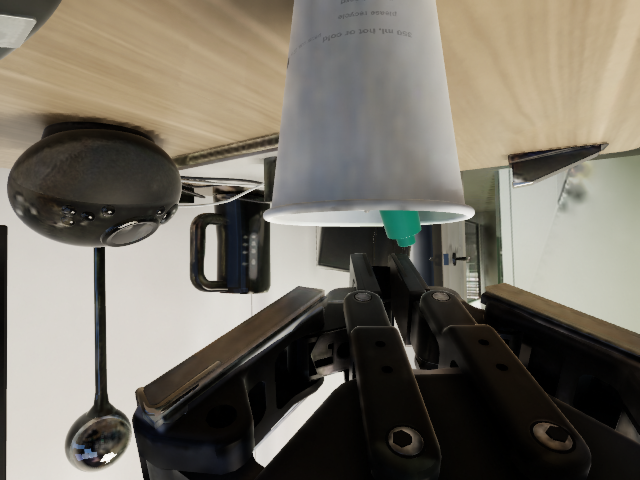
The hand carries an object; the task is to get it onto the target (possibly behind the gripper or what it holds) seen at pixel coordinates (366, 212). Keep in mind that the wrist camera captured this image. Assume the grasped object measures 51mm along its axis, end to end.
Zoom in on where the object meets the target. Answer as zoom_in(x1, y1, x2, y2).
zoom_in(310, 190, 420, 300)
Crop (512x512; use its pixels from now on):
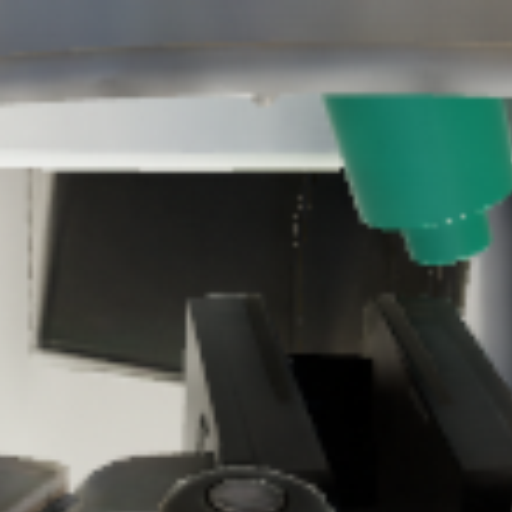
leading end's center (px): (312, 356)
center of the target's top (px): (264, 105)
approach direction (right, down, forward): [-0.02, -1.00, 0.02]
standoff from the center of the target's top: 0.0237 m
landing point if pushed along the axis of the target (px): (305, 95)

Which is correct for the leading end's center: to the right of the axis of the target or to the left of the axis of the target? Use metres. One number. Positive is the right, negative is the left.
0.0038

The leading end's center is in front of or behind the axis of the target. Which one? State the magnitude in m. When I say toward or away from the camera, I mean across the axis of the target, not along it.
Hard to tell from this view: somewhere between 0.0240 m in front and 0.0040 m in front. A closer look or another angle would help.
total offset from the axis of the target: 0.0099 m
